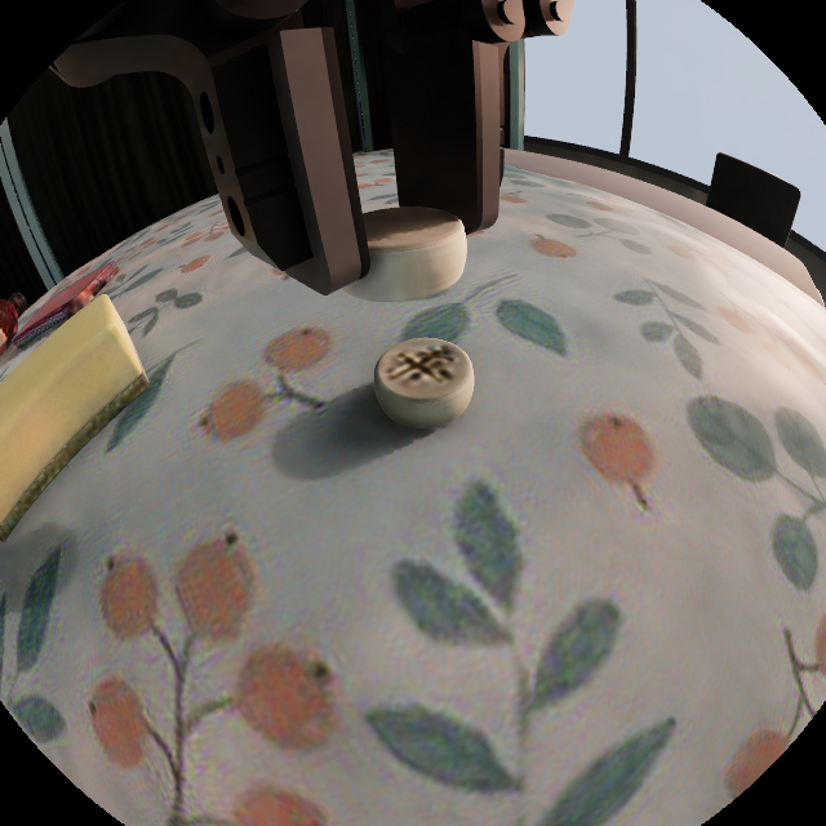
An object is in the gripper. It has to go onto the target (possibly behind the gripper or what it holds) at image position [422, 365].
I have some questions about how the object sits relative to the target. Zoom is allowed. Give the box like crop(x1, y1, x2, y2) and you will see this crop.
crop(250, 210, 580, 540)
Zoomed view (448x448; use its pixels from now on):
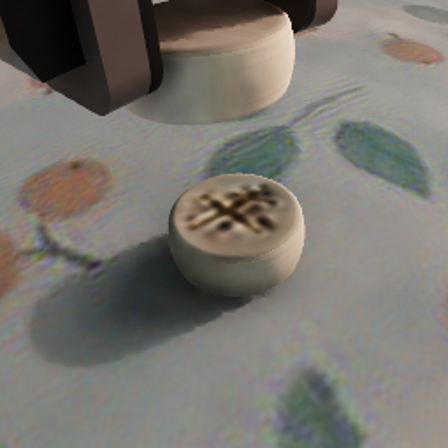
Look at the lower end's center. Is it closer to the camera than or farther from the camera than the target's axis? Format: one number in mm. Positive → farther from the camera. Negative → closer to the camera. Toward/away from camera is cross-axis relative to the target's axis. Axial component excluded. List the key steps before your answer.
Lower end at [203, 84], target at [234, 210]
Gap along the axis ≈ 25.7 mm
Pushed straight on, it lands at [217, 220]
Its miss has a component of 8.0 px closer to the camera
Scale that way ≈ 3.78 px/mm
Offset = 8.0 / 3.78 = 2.1 mm
So: -2.1
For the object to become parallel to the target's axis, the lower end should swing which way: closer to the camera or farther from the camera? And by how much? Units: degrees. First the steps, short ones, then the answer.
If it were straight, the object would be seen about 65° from end-on
It's seen about 64° from end-on
Its top leans 65 - 64 = 1° closer to the camera, so its lower end points farther from the camera
So: Closer, 1°
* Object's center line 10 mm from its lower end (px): [196, 18]
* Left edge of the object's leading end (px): [118, 94]
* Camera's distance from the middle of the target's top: 8.3 cm
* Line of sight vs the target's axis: 49°
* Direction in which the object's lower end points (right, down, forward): [0.07, 0.64, 0.76]
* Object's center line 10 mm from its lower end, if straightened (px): [196, 17]
